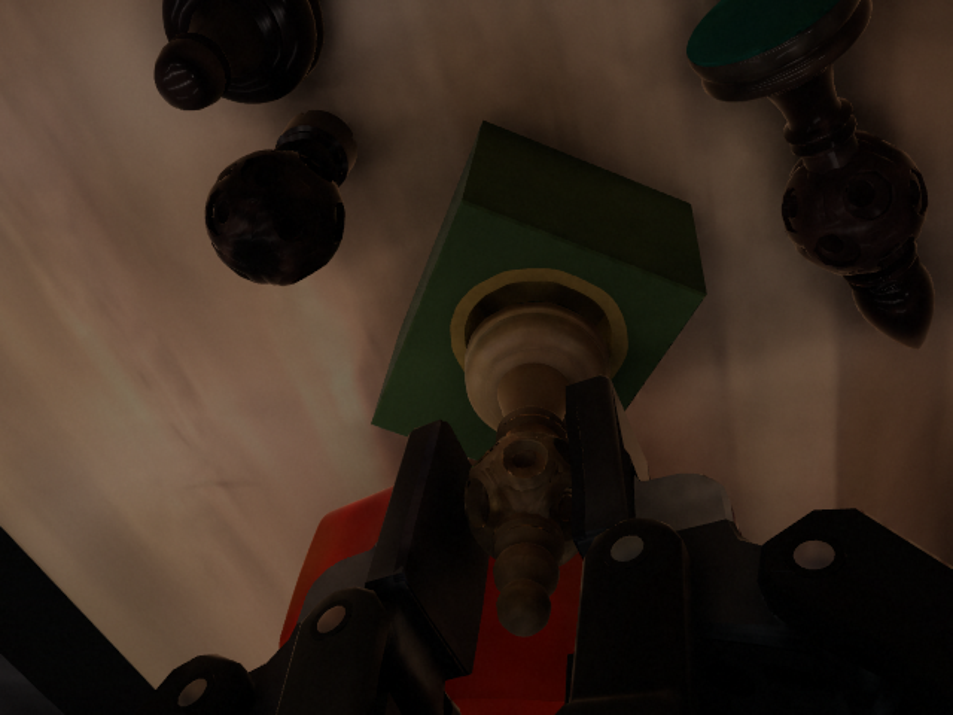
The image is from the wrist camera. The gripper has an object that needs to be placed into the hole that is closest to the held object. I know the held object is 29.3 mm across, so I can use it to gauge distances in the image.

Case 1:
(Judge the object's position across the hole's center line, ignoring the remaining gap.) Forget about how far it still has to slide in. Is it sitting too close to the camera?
No

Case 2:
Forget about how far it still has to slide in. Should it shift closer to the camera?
Yes

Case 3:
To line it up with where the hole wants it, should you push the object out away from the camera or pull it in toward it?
Pull in

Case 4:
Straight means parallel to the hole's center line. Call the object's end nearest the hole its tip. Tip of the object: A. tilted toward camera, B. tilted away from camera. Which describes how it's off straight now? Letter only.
B

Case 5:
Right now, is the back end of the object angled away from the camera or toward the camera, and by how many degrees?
Toward the camera, 10 degrees

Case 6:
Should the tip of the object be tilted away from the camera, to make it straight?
No
